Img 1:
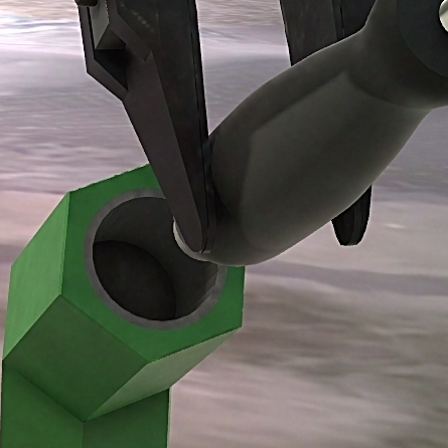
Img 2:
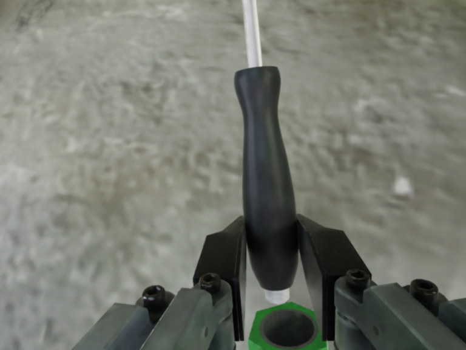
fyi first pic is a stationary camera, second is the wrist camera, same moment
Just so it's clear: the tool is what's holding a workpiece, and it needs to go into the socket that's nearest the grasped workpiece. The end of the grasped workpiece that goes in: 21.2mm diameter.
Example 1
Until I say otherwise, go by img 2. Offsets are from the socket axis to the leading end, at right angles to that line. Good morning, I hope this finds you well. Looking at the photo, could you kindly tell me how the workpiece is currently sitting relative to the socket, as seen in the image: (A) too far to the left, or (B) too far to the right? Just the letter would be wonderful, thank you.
A
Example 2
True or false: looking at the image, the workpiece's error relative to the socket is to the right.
False
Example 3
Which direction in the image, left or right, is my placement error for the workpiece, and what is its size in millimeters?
Left, 3.3 mm
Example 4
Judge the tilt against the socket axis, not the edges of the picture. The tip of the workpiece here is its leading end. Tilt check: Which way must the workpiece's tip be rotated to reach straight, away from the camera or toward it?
The tip must be rotated 3.4° away from the camera.
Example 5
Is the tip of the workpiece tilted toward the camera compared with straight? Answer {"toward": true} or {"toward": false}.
{"toward": true}
